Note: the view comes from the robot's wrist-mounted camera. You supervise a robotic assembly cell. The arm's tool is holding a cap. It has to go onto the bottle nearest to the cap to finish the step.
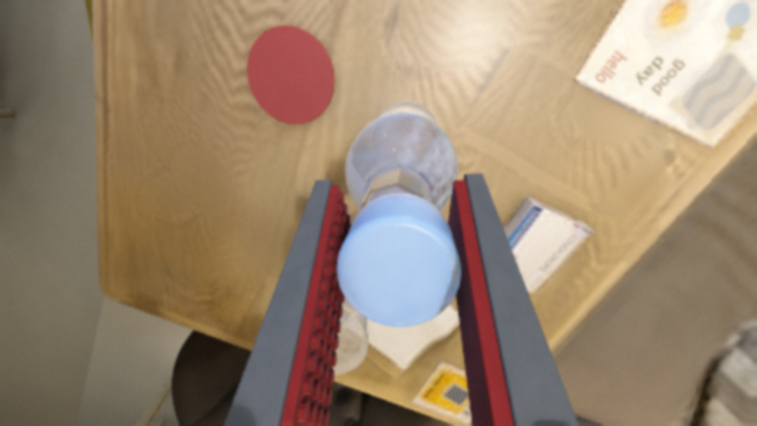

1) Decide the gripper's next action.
Swing the cap's tail end 6 deg further from the camera, pivoting on its leading end. Shift the cap 0.27 cm to the left and 0.19 cm nearer to the camera. Then push it straight on.
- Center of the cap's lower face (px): (399, 241)
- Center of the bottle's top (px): (394, 218)
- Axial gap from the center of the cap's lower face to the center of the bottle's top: 1.33 cm
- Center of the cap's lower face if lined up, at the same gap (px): (392, 235)
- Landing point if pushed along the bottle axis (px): (401, 223)
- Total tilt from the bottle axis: 6 deg
